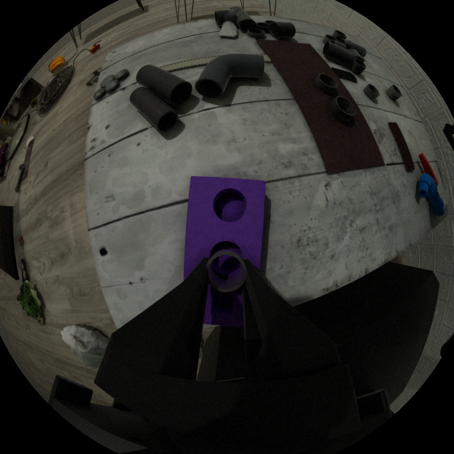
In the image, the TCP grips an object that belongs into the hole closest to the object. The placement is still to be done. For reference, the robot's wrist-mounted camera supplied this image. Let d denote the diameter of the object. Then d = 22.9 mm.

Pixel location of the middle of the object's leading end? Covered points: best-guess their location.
(226, 265)
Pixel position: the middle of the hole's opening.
(226, 257)
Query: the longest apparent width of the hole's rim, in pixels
34 px
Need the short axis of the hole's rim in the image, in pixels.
33 px
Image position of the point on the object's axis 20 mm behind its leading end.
(225, 271)
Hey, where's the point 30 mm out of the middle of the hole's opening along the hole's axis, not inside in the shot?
(224, 267)
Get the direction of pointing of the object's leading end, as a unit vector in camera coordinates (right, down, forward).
[0.00, 0.08, 1.00]
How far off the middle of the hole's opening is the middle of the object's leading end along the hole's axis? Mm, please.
Unclear when looking along the axis: probably 0 to 10 mm. A side view would settle it.
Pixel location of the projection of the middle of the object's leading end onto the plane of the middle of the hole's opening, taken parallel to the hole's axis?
(226, 264)
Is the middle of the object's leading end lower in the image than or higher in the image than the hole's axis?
Lower
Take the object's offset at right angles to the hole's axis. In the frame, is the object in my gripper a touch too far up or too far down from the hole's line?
down
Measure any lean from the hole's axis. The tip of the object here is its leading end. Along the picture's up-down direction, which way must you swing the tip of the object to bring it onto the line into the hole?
Upward
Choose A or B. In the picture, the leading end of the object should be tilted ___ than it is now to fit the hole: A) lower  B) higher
B
